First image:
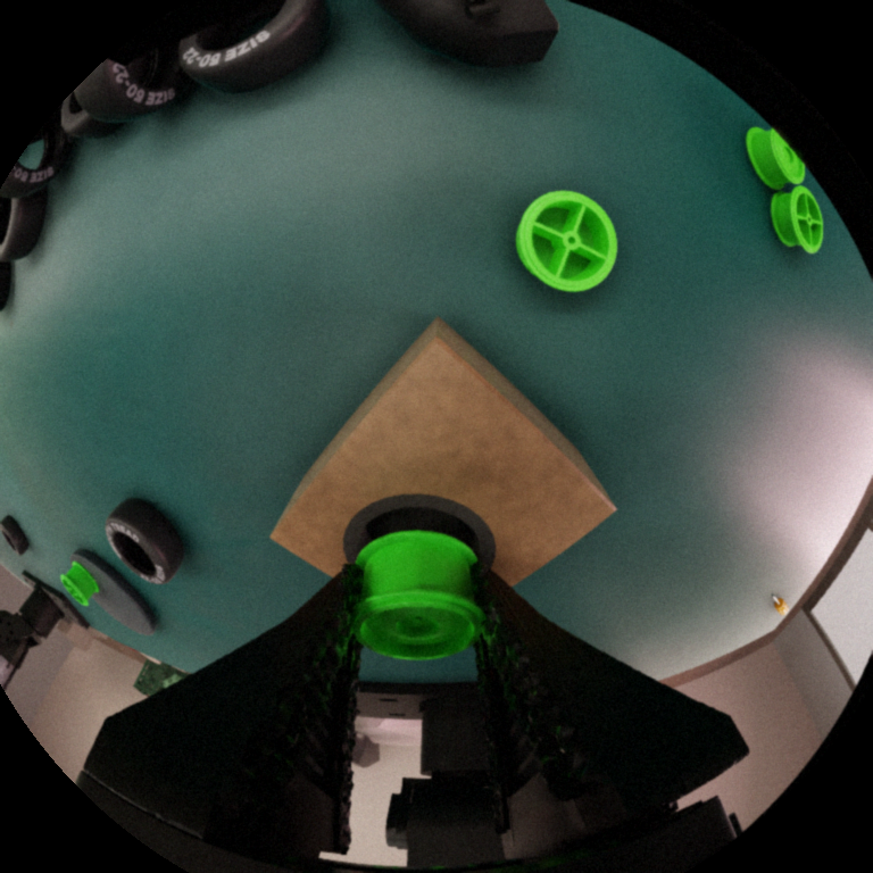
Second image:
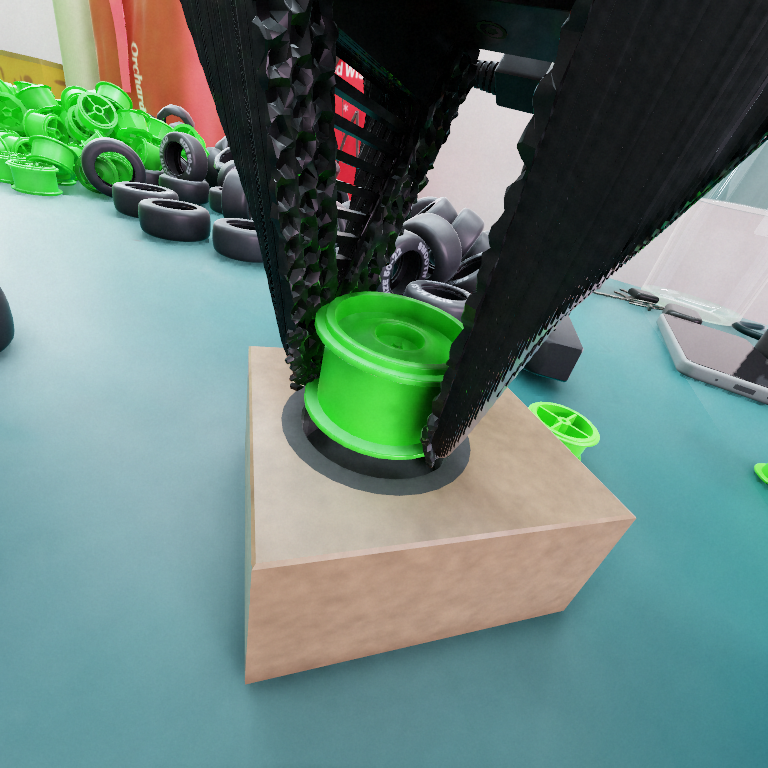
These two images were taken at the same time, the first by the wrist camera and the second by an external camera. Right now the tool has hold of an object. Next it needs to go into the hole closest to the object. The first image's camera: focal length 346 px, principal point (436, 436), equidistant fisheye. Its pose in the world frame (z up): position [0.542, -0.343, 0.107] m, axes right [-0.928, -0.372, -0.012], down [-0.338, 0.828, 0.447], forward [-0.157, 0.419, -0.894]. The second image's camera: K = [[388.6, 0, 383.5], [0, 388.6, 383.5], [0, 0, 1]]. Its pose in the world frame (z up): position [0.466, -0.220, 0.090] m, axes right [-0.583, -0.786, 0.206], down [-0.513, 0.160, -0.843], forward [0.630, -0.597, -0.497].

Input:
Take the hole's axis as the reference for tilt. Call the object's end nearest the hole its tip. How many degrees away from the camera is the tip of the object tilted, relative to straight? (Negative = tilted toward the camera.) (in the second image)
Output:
4°
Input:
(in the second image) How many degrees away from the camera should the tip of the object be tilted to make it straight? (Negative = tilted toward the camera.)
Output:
-4°
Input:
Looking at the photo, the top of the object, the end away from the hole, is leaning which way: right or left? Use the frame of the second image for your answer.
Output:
right
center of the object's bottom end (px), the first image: (416, 568)
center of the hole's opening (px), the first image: (418, 555)
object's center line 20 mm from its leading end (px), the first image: (417, 629)
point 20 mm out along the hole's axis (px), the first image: (414, 611)
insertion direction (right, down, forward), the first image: [0.01, -0.45, 0.89]
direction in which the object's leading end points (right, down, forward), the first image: [-0.05, -0.49, 0.87]
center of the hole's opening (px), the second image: (378, 423)
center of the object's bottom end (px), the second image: (379, 408)
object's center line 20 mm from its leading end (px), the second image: (401, 332)
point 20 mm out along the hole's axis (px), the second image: (397, 348)
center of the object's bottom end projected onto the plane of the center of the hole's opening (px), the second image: (375, 424)
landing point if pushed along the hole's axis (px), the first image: (417, 557)
